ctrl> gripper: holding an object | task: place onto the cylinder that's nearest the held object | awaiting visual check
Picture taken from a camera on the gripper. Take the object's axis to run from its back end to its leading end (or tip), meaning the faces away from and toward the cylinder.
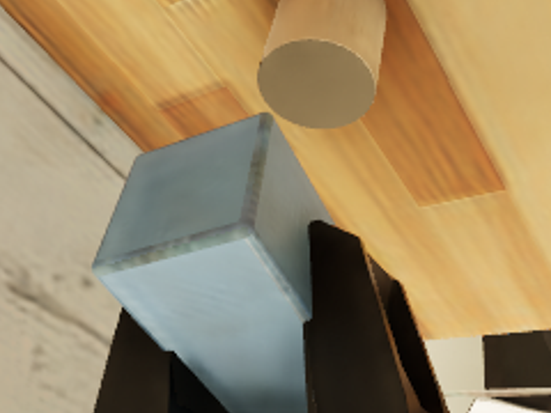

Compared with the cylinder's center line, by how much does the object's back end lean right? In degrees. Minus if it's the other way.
3
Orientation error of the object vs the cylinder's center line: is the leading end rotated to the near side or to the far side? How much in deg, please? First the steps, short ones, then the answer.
If it were straight, the object would be seen about 56° from end-on
It's seen about 47° from end-on
Its back end leans 56 - 47 = 9° to the near side, so its leading end points to the far side
=> 9° to the far side
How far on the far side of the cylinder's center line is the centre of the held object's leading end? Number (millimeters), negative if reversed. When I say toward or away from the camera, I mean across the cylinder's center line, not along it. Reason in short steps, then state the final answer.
Leading end at (274, 244), cylinder at (315, 87)
Gap along the axis ≈ 44.9 mm
Pushed straight on, it lands at (310, 92)
Its miss has a component of 5.2 px to the far side
Scale that way ≈ 3.13 px/mm
Offset = 5.2 / 3.13 = 1.7 mm
=> 1.7
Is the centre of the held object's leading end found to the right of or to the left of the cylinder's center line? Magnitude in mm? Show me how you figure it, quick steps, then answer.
Leading end at (274, 244), cylinder at (315, 87)
Gap along the axis ≈ 44.9 mm
Pushed straight on, it lands at (310, 92)
Its miss has a component of 4.1 px left
Scale that way ≈ 4.22 px/mm
Offset = 4.1 / 4.22 = 1.0 mm
=> 1.0 mm left
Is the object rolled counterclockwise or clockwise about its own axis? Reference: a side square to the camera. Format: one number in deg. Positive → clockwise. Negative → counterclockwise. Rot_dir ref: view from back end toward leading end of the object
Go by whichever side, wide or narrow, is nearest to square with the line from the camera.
-32
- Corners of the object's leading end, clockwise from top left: (133, 153), (270, 104), (395, 322), (277, 344)
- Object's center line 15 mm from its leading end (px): (265, 303)
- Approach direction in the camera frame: [0.21, -0.76, 0.61]
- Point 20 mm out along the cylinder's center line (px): (301, 149)
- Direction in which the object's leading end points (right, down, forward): [0.14, -0.66, 0.74]
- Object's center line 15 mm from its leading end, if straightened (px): (259, 310)
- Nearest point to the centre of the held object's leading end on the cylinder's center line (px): (280, 240)
